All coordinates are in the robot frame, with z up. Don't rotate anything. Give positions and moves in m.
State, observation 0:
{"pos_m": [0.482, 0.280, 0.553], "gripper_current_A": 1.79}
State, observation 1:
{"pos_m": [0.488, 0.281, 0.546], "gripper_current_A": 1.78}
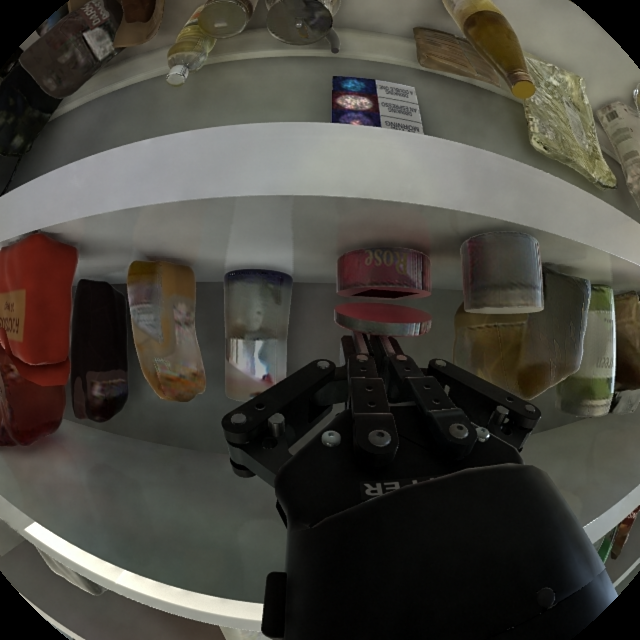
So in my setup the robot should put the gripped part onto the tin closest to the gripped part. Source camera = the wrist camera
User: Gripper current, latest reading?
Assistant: 1.78 A
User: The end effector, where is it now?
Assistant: [0.488, 0.281, 0.546]
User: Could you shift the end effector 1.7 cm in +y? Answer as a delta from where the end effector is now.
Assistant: [0.000, 0.017, 0.000]
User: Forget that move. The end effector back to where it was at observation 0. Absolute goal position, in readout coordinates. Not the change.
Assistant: [0.482, 0.280, 0.553]
